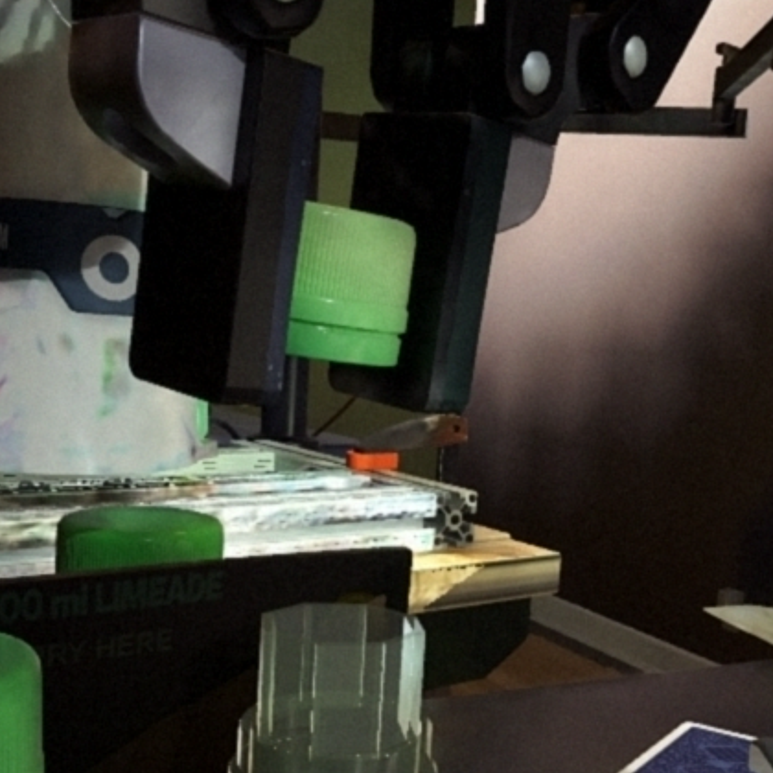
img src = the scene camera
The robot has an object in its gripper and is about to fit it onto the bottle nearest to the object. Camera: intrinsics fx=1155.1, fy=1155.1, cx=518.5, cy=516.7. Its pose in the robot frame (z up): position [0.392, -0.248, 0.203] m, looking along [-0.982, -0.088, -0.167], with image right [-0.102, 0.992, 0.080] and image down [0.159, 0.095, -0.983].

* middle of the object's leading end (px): (299, 350)

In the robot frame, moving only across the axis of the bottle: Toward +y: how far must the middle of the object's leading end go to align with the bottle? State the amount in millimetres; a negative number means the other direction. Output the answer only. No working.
9.8

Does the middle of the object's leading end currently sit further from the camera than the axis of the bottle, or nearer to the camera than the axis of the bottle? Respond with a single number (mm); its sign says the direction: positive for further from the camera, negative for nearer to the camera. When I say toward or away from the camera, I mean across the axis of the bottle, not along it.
11.4

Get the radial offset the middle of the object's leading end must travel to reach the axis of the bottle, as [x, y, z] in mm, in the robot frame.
[9.2, 9.8, 0.0]
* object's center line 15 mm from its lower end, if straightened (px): (305, 229)

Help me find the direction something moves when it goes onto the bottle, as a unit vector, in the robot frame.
[0.00, 0.00, -1.00]
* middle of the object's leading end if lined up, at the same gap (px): (357, 358)
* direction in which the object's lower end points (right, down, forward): [-0.16, 0.97, 0.17]

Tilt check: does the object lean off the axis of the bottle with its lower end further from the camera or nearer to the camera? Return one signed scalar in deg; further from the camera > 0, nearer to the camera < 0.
1
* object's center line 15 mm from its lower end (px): (315, 230)

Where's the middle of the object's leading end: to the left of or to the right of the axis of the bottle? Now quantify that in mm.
left, 7.1 mm

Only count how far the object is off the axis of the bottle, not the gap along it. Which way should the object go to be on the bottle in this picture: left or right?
right
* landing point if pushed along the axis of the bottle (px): (287, 597)
